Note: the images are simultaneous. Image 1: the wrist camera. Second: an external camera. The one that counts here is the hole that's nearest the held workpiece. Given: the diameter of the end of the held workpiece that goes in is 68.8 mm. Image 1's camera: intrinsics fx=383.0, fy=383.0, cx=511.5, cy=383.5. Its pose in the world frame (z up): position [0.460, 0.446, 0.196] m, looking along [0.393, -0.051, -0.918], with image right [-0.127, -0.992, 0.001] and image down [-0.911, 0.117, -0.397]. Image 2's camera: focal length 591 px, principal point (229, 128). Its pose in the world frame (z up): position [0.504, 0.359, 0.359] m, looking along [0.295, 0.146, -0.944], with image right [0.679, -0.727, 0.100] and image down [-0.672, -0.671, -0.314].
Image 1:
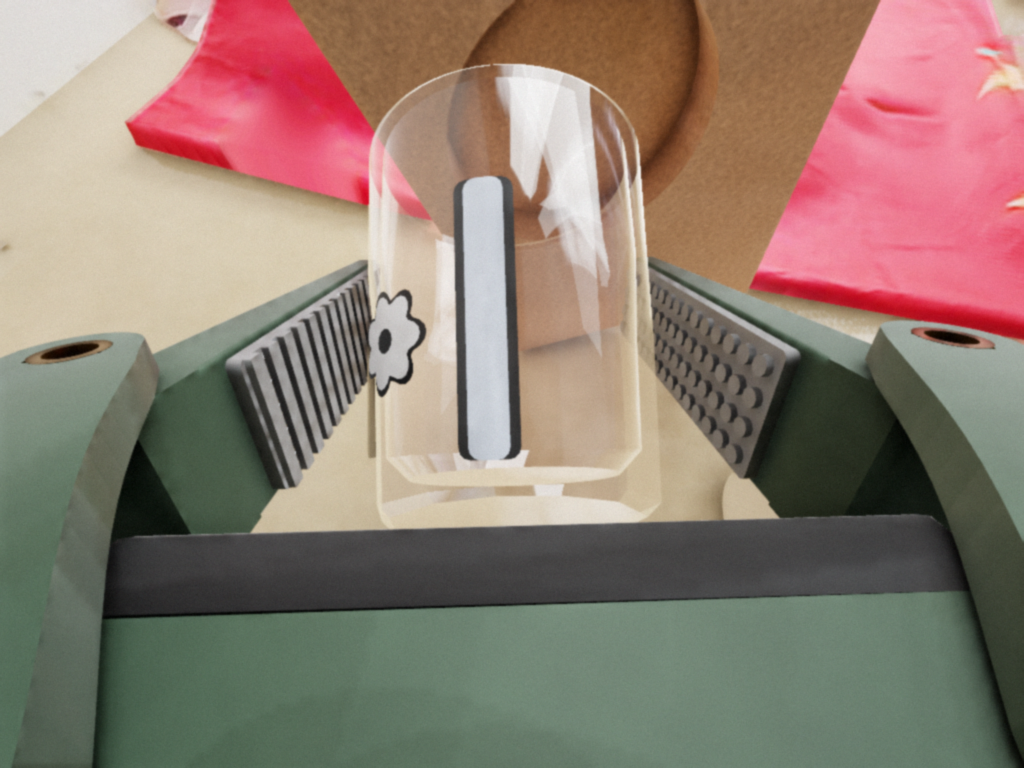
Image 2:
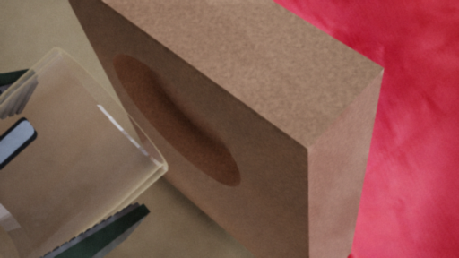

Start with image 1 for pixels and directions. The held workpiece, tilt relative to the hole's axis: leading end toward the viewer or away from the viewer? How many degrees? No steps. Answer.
Toward, 13°

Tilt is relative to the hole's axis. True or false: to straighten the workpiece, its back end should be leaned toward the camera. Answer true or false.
true

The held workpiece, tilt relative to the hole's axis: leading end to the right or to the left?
Right

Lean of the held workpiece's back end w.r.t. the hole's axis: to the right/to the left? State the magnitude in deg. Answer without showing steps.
Left, 9°

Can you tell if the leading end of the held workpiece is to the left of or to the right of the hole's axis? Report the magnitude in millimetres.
Left, 22 mm

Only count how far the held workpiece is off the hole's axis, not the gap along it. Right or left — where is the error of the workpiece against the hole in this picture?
Left

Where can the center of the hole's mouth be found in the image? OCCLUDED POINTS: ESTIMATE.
(578, 144)

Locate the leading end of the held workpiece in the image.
(505, 184)

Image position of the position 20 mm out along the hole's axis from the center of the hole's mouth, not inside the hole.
(592, 194)

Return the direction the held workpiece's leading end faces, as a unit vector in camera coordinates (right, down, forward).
[-0.03, -0.99, 0.15]

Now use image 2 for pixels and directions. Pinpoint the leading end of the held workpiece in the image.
(114, 107)

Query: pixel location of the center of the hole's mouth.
(175, 122)

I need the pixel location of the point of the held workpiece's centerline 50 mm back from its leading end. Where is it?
(24, 187)

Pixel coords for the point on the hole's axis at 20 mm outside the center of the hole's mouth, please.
(140, 155)

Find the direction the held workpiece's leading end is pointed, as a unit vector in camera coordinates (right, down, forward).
[0.75, -0.67, 0.03]

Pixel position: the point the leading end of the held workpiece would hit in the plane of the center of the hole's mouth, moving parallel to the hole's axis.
(137, 87)

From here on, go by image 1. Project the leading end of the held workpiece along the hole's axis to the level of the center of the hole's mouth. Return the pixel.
(499, 152)
